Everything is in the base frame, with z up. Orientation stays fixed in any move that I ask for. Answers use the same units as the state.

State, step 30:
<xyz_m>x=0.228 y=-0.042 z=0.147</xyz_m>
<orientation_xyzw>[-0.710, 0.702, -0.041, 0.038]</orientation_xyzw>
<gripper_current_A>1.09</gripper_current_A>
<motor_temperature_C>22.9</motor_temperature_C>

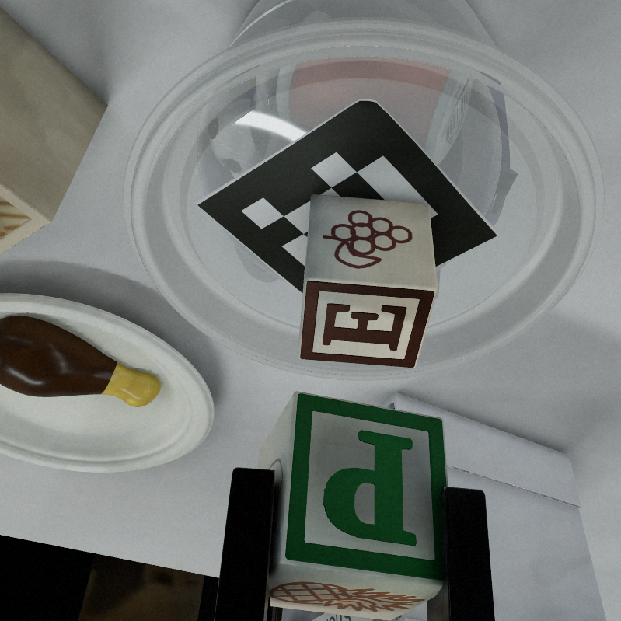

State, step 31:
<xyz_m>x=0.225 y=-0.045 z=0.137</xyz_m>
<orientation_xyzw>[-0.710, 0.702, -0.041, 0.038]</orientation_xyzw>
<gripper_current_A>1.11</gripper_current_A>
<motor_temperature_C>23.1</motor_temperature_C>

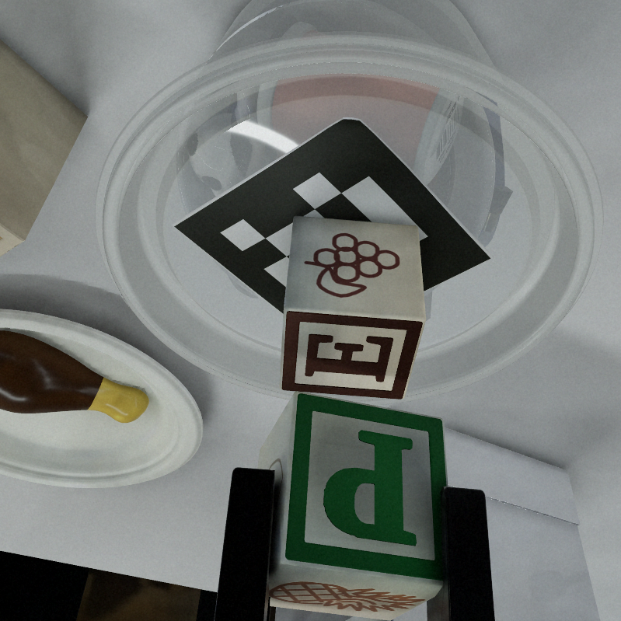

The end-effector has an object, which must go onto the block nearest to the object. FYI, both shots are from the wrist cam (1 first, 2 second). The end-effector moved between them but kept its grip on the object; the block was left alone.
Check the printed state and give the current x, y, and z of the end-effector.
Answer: x=0.225 y=-0.045 z=0.137
